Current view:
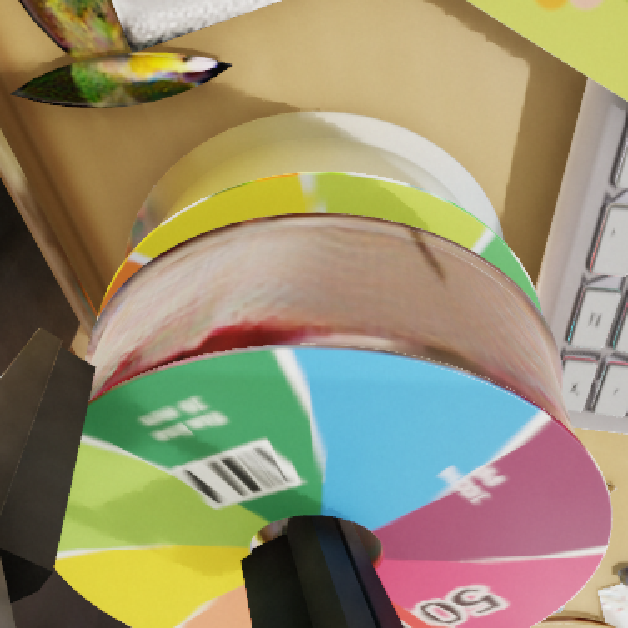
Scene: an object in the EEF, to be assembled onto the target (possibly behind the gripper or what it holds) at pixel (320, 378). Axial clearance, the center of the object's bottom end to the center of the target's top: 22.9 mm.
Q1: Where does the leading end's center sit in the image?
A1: [320, 409]
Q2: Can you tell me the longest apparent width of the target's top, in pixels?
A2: 452
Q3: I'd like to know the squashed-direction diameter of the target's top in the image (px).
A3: 345
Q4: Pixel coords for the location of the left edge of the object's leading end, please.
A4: [92, 409]
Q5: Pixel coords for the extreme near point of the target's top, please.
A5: [310, 172]
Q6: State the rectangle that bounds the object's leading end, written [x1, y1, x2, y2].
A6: [85, 212, 560, 536]
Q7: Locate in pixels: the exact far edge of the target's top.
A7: [326, 518]
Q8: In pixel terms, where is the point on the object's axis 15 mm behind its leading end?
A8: [319, 457]
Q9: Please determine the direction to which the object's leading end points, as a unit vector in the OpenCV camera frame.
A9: [0.04, -0.64, 0.77]
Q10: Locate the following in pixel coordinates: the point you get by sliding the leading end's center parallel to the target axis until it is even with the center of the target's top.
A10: [318, 352]
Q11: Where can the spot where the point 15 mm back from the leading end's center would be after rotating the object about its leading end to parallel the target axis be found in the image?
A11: [323, 454]
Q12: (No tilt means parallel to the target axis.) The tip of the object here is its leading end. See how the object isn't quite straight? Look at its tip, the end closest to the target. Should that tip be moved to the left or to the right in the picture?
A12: Left
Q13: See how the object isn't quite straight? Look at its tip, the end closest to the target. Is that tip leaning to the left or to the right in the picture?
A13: Right
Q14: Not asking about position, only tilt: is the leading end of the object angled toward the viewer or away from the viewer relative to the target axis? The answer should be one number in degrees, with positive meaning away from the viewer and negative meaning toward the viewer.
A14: -4
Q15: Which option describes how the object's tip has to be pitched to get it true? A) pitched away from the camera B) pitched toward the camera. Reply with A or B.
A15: A
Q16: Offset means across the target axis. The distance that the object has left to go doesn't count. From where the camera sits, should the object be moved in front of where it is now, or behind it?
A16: behind
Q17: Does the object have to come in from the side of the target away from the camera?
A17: No
